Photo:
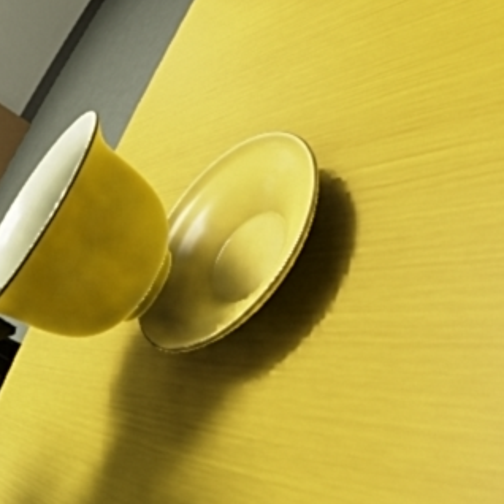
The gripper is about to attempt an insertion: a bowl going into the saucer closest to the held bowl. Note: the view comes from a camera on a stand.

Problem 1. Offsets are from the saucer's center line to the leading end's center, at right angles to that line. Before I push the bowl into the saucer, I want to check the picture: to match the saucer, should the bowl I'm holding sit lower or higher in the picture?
higher
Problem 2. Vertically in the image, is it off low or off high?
Low
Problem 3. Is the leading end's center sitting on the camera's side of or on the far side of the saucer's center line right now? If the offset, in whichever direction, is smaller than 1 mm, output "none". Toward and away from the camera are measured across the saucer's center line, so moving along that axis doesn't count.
far side
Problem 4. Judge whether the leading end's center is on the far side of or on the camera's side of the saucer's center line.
far side
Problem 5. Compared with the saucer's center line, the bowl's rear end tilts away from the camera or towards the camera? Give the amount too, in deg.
away, 6°
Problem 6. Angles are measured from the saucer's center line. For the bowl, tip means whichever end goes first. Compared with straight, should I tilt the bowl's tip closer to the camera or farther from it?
Farther from the camera.
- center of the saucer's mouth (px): (217, 234)
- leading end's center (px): (146, 285)
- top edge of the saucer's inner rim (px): (283, 135)
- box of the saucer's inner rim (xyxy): [140, 135, 311, 345]
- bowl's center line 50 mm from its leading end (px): (39, 221)
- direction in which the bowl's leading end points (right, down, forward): [0.79, 0.47, 0.39]
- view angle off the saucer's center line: 61°
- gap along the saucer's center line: 0.0041 m
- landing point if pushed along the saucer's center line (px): (154, 290)
